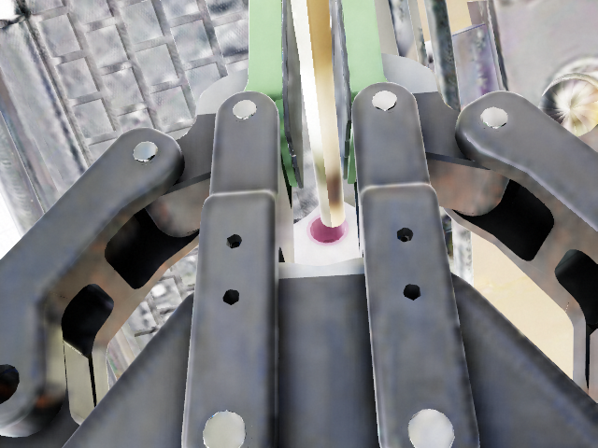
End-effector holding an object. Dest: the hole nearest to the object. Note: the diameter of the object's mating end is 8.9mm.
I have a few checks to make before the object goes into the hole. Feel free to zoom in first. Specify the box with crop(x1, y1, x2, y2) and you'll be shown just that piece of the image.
crop(280, 140, 420, 280)
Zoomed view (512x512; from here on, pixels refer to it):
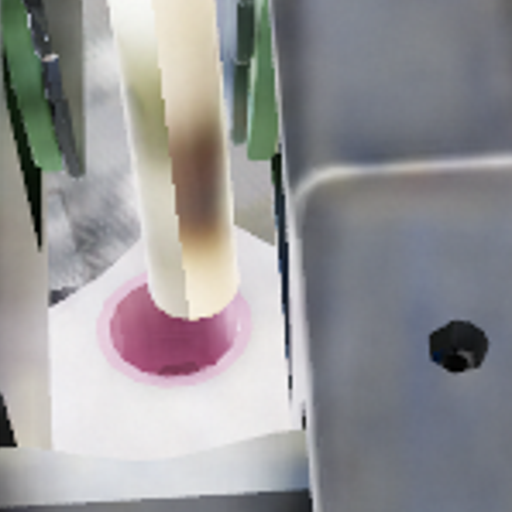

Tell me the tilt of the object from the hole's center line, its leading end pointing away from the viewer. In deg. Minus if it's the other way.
4
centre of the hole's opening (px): (173, 325)
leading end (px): (194, 283)
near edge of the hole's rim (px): (179, 377)
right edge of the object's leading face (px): (239, 278)
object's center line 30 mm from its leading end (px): (172, 81)
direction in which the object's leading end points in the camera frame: [0.11, 0.58, 0.80]
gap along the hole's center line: 6.2 mm
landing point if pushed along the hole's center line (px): (198, 321)
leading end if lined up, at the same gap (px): (169, 287)
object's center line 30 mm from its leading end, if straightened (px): (171, 66)
